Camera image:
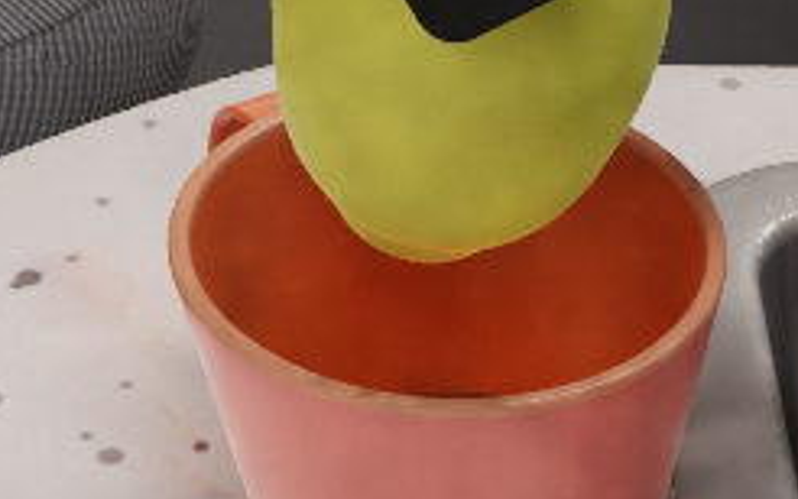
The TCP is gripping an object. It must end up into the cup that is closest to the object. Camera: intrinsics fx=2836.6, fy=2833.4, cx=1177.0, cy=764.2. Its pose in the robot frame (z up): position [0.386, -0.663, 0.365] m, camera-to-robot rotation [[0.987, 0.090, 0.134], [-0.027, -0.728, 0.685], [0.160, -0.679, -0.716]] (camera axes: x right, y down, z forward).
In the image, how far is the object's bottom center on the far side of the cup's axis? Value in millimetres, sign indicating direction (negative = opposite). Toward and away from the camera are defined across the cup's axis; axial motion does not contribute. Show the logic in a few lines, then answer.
Bottom at (410, 233), cup at (453, 233)
Gap along the axis ≈ 0.6 mm
Pushed straight in, it lands at (410, 237)
Its miss has a component of 4.5 px towards the camera
Scale that way ≈ 5.74 px/mm
Offset = 4.5 / 5.74 = 0.8 mm
Answer: -0.8
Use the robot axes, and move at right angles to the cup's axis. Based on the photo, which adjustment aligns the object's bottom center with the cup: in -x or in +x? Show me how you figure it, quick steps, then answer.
Move right ≈ 4.4 mm, along [0.99, 0.17, 0.00]
Move away from the camera ≈ 0.8 mm, along [-0.17, 0.99, 0.00]
x: 4.4 × 0.99 + 0.8 × -0.17 = 4.2 mm
Answer: +x
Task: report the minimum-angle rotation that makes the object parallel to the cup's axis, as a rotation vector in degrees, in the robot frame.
[0, -12, 0]
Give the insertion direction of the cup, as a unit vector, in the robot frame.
[0.00, 0.00, -1.00]
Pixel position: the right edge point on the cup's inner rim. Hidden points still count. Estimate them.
(707, 236)
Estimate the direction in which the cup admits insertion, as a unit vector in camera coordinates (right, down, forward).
[-0.16, 0.68, 0.72]
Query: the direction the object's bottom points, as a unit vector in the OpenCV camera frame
[-0.36, 0.65, 0.67]
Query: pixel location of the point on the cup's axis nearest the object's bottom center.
(453, 229)
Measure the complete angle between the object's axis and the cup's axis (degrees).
12°
